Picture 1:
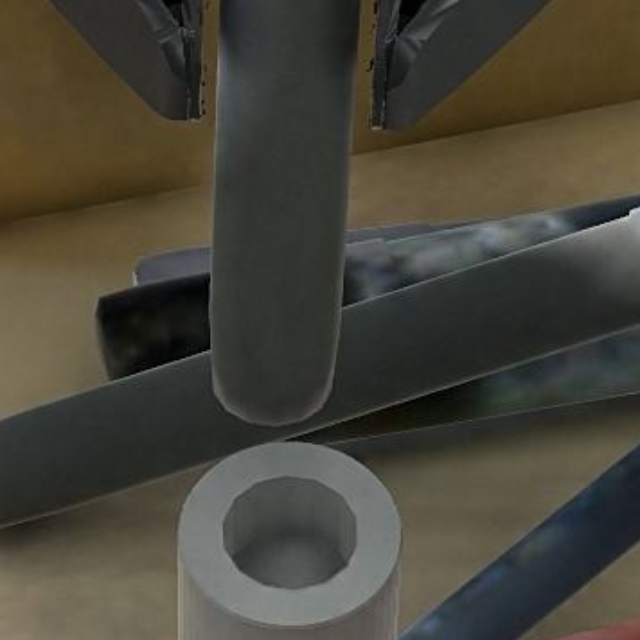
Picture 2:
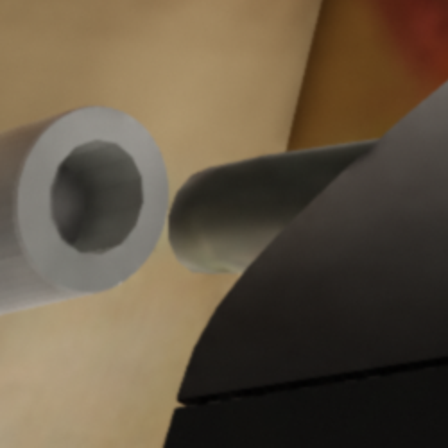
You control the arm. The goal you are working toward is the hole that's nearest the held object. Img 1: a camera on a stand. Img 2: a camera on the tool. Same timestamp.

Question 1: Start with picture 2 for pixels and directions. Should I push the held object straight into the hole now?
Not yet. Tilt the held object's tail end 5° up in the image and 4° away from the camera, pivoting on its leading end. Move the held object 7 mm up in the image and 1 mm away from the camera. Then push it straight in.
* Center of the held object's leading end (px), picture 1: [271, 390]
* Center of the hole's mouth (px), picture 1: [290, 532]
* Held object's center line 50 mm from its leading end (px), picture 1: [286, 76]
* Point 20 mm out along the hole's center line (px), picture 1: [293, 434]
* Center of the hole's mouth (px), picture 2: [98, 195]
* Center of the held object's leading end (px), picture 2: [201, 220]
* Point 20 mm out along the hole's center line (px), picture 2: [205, 168]
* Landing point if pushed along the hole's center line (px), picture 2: [95, 246]
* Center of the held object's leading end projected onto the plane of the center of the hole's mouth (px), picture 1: [269, 486]

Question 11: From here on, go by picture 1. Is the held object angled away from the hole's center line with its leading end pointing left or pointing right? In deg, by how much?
Left, 1°
